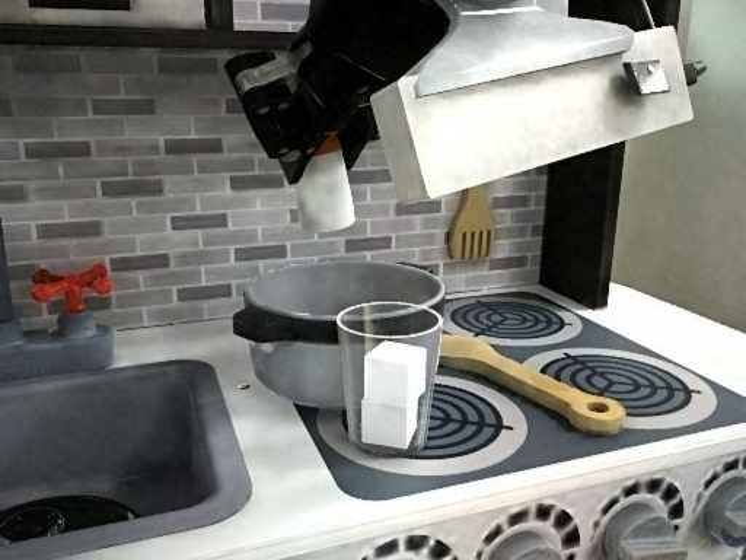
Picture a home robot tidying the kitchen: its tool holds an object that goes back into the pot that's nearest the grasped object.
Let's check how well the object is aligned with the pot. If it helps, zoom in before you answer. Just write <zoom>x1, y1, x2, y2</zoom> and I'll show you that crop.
<zoom>130, 30, 570, 470</zoom>
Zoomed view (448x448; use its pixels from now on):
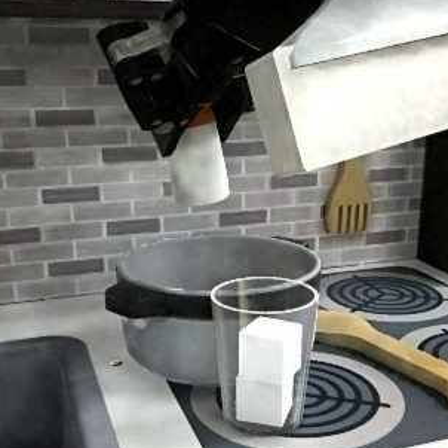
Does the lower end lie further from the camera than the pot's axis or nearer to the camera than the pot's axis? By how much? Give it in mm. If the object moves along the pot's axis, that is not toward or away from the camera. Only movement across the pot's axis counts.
Unclear from this view: somewhere between 2 mm nearer and 12 mm further. I'd look again from closer, or from another side.
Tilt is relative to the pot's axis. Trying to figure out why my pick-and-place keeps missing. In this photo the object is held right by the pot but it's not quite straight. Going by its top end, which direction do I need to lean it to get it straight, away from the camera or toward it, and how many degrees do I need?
Away from the camera, 4.0°
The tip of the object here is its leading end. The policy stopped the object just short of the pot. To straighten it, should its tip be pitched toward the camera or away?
Its tip should be pitched toward the camera.
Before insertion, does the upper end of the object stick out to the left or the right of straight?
left
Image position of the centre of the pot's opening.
(219, 258)
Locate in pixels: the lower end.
(201, 198)
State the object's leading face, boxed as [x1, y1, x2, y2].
[174, 190, 229, 207]
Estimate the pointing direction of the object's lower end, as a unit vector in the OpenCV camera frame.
[0.12, 0.93, 0.35]
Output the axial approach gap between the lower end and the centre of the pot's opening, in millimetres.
36 mm
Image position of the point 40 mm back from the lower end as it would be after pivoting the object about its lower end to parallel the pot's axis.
(200, 131)
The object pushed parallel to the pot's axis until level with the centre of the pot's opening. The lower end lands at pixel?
(202, 256)
